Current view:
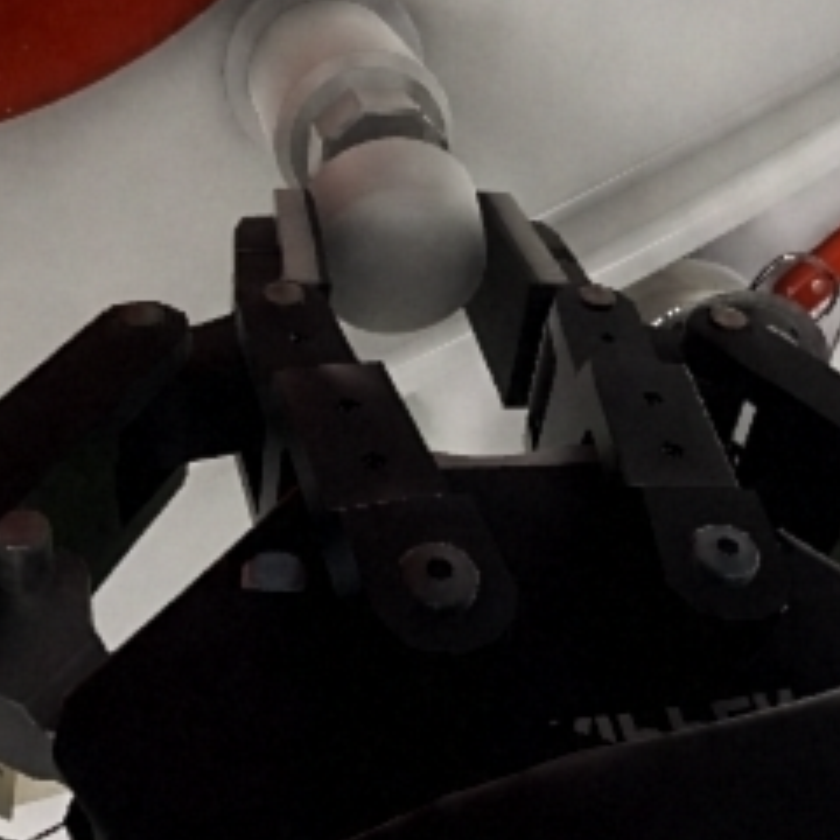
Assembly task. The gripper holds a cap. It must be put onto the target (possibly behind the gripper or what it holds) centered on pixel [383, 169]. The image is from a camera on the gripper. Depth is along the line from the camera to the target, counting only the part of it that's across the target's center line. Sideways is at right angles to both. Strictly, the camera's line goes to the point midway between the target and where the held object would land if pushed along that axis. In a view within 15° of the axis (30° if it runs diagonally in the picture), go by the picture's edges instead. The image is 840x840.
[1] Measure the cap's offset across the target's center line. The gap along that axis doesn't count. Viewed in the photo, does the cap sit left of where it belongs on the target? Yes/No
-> Yes
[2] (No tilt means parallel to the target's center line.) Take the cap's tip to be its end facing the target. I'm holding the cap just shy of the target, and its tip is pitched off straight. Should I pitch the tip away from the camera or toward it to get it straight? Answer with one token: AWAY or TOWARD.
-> AWAY
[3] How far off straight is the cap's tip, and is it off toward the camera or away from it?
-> 5.7°, toward the camera
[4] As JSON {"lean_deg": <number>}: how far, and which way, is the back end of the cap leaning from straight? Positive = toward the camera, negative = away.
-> {"lean_deg": -5.7}
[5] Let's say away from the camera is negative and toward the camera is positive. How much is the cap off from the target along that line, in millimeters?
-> -2.1 mm
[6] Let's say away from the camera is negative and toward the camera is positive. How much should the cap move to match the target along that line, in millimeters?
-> +2.1 mm
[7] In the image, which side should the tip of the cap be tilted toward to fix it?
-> Left
